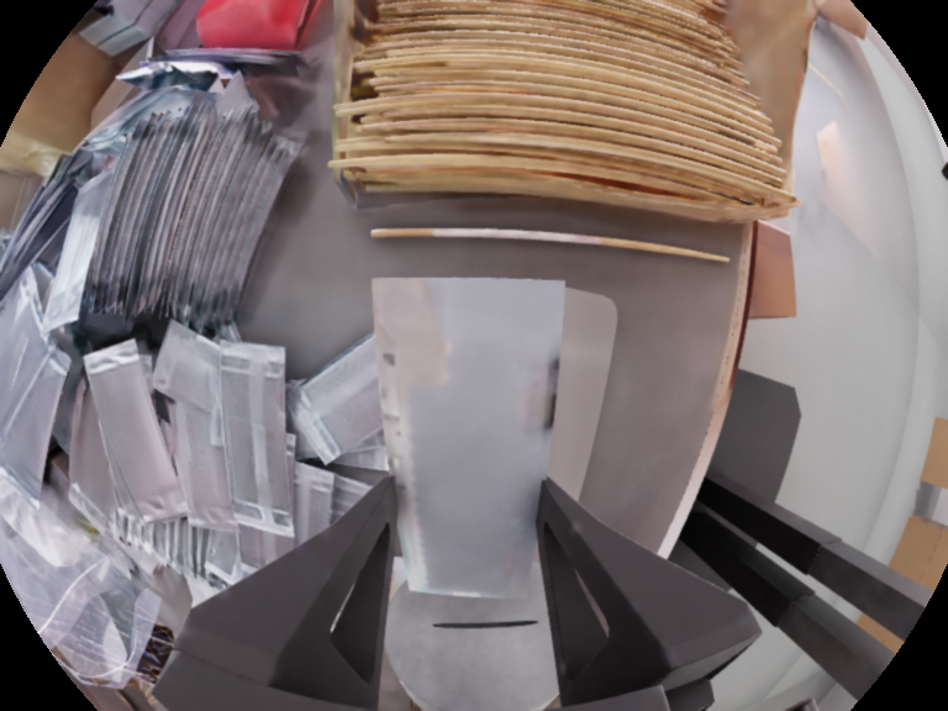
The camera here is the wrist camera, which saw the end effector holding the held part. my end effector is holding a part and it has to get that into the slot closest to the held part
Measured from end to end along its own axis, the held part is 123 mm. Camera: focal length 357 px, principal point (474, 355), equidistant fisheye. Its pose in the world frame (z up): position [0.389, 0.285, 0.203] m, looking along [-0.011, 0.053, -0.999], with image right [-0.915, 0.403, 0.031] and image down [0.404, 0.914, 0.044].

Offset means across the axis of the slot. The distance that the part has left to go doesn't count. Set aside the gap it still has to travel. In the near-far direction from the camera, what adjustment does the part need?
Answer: Move it nearer the camera.
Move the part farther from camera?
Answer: No
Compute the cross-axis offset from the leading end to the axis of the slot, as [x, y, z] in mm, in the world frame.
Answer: [-7.5, 4.3, 2.4]
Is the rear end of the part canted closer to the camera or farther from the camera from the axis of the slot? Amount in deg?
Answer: farther, 4°
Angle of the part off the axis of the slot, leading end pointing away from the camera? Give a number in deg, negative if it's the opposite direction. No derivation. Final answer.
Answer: -4
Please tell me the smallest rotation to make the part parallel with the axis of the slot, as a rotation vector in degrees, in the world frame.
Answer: [-4, 2, 0]
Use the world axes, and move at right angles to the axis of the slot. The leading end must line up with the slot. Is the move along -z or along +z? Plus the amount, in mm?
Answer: +z, 2.4 mm
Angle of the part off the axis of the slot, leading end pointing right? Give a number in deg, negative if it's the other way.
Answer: 1
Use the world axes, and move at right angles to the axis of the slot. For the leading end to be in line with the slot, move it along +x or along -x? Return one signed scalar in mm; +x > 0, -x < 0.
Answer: -7.5
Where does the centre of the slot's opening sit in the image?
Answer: (486, 625)
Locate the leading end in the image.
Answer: (467, 596)
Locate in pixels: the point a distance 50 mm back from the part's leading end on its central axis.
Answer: (466, 512)
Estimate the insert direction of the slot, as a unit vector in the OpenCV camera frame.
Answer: [-0.01, 0.93, 0.37]
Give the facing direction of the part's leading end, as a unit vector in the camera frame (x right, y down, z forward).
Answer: [-0.01, 0.95, 0.31]
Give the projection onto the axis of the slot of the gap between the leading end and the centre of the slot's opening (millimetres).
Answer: 26.1 mm
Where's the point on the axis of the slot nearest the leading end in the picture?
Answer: (488, 600)
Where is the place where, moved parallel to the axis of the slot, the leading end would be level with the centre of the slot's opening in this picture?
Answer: (467, 621)
